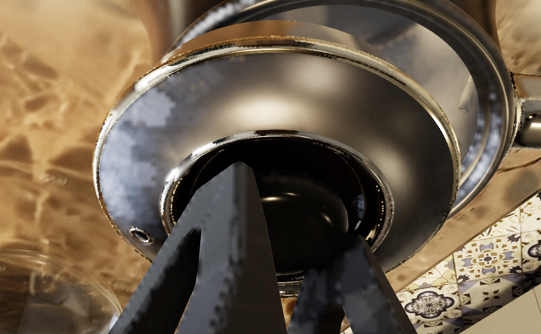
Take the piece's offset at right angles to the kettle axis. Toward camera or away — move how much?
8 mm away from the camera.
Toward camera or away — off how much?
8 mm toward the camera.
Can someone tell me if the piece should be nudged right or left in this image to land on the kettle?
It should be nudged right.
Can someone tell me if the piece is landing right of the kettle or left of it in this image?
It's landing left of it.
